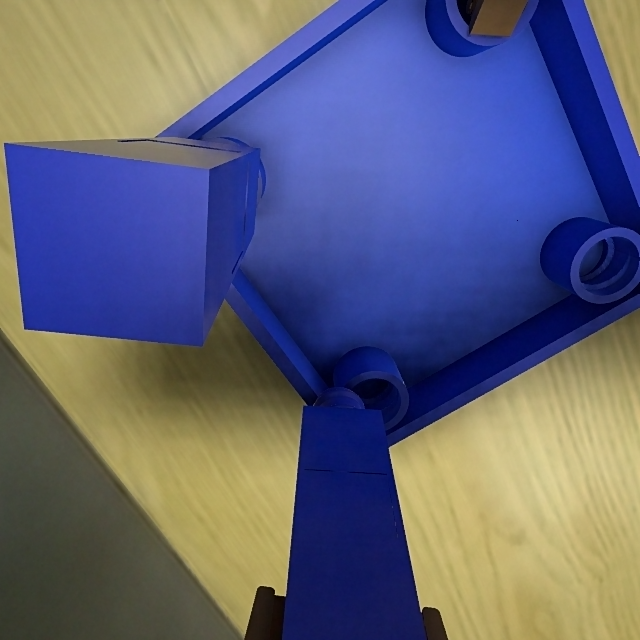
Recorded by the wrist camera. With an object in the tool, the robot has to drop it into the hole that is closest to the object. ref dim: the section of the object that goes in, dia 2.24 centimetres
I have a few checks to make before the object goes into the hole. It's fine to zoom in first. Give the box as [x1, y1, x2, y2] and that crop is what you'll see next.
[250, 340, 450, 540]
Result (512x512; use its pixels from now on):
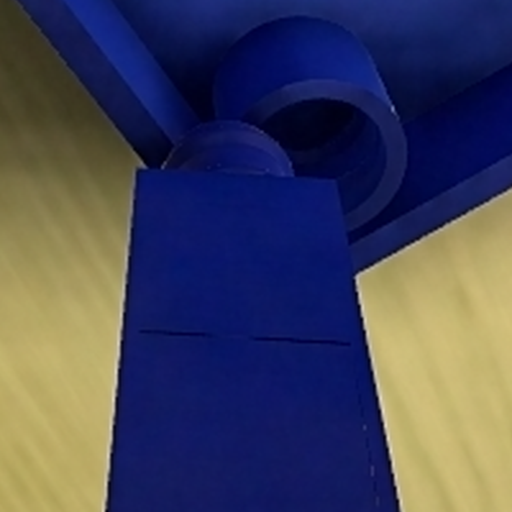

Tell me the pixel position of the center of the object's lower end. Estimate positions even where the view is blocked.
(225, 170)

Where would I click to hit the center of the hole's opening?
(316, 161)

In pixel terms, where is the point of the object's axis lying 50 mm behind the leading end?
(233, 371)

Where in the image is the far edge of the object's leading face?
(238, 220)

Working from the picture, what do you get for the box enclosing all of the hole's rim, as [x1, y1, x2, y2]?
[244, 98, 387, 222]

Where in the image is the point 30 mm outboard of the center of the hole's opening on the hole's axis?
(348, 268)

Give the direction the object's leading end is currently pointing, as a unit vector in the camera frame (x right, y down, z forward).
[0.01, -0.36, 0.93]

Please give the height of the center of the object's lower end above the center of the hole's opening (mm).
0.8 mm

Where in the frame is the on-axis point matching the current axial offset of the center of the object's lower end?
(316, 163)

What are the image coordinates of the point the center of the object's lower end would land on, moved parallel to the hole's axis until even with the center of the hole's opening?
(225, 167)

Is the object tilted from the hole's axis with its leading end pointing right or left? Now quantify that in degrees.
Right, 4 degrees

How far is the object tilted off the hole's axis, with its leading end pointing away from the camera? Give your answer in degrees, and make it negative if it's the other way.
1

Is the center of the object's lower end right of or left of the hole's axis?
Left

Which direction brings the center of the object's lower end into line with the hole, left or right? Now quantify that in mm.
Right, 15.4 mm
